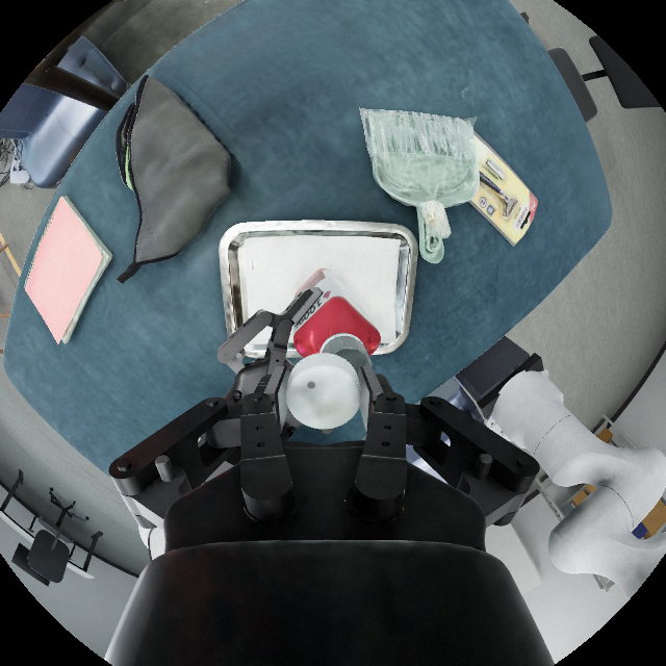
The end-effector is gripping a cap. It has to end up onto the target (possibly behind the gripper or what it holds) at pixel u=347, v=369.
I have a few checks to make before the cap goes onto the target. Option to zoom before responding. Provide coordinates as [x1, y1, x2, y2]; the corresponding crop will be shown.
[250, 270, 440, 460]
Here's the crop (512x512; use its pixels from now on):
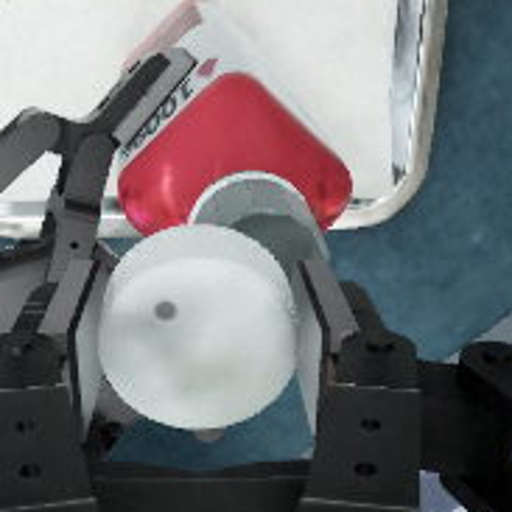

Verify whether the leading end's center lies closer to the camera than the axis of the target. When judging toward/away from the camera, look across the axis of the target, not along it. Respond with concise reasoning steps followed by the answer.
Leading end at (198,309), target at (262,268)
Gap along the axis ≈ 25.4 mm
Pushed straight on, it lands at (189,250)
Its miss has a component of 34.5 px closer to the camera
Scale that way ≈ 3.36 px/mm
Offset = 34.5 / 3.36 = 10.3 mm
=> yes

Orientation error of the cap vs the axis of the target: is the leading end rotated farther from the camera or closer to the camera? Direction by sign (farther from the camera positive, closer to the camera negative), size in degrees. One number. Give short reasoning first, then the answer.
If it were straight, the cap would be seen about 36° from end-on
It's seen about 29° from end-on
Its rear end leans 36 - 29 = 7° closer to the camera, so its leading end points farther from the camera
=> 7

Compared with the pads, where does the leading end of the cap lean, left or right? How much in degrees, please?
left, 1 deg

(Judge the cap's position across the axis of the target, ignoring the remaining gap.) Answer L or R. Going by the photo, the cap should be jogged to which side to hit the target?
R

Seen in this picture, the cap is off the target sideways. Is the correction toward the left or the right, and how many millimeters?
Toward the right, 16.8 mm
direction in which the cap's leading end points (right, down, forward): [-0.05, -0.31, 0.95]
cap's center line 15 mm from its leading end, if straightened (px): (204,351)
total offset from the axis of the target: 19.7 mm
